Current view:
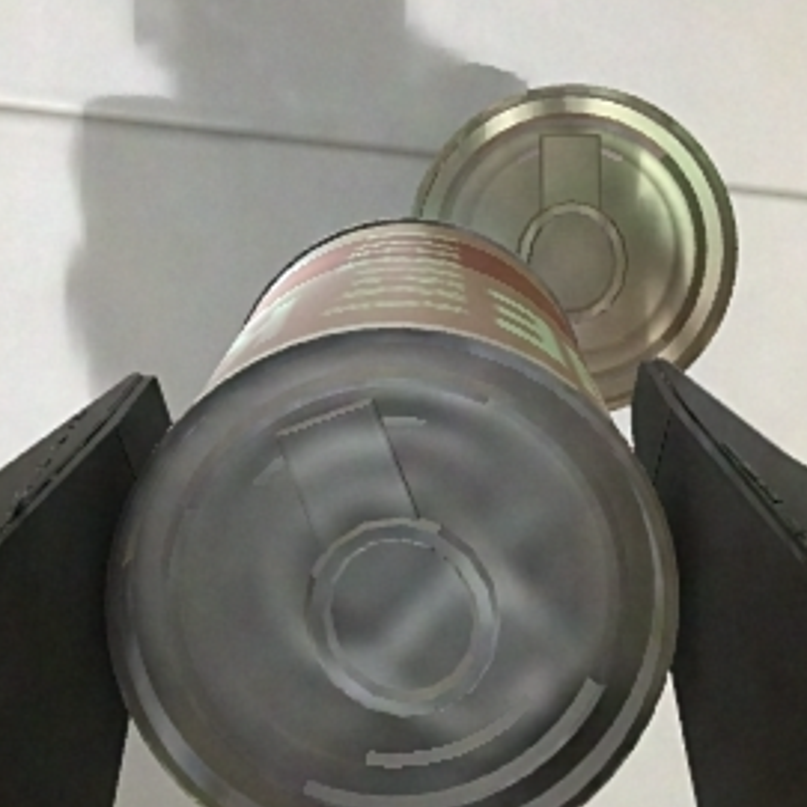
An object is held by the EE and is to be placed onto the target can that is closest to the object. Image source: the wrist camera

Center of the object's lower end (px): (408, 390)
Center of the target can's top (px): (573, 250)
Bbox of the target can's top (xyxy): [406, 83, 738, 417]
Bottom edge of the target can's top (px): (573, 417)
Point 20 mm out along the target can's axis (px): (588, 256)

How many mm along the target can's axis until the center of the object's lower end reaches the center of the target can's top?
Unclear when looking along the axis: about 0 to 22 mm. A side view would help.
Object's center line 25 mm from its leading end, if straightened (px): (405, 417)

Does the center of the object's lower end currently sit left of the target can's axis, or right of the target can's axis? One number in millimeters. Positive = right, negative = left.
-26.4

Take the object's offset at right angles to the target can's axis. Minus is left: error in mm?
-26.4 mm

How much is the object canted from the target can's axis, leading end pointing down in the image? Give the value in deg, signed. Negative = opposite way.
-6

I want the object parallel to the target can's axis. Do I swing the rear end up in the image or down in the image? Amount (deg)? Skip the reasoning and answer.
Up, 6 deg

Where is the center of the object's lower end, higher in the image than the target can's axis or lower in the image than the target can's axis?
Lower

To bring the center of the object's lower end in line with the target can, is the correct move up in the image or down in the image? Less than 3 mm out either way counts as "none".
Up

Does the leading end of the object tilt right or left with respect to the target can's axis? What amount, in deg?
0 deg

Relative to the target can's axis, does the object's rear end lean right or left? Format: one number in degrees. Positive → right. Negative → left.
0
